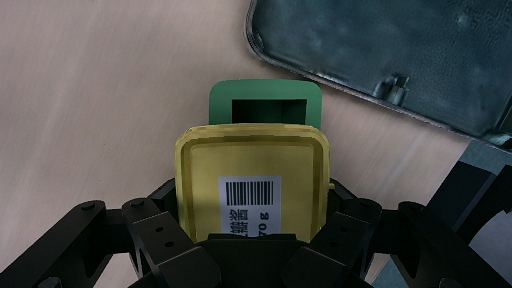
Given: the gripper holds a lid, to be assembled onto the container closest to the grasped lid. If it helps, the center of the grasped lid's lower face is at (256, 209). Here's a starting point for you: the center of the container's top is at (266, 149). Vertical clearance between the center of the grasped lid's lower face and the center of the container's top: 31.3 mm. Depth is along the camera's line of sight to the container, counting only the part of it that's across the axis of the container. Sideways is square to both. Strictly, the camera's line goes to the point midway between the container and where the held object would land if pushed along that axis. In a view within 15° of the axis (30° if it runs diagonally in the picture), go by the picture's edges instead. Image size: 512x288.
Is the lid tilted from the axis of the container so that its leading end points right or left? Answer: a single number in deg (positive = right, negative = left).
9
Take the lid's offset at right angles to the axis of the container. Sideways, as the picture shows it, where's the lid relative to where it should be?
Too far left
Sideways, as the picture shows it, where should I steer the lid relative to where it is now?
Further right
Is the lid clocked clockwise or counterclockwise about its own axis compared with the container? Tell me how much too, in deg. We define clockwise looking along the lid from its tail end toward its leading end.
1° counterclockwise
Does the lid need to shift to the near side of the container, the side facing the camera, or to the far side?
near
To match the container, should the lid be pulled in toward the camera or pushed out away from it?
Pulled in
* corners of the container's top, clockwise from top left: (204, 78), (324, 78), (315, 205), (212, 216)
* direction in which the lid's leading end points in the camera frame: [-0.02, -0.28, 0.96]
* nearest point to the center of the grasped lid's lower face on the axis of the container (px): (281, 168)
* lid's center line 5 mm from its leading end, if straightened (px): (258, 214)
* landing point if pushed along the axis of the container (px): (246, 183)
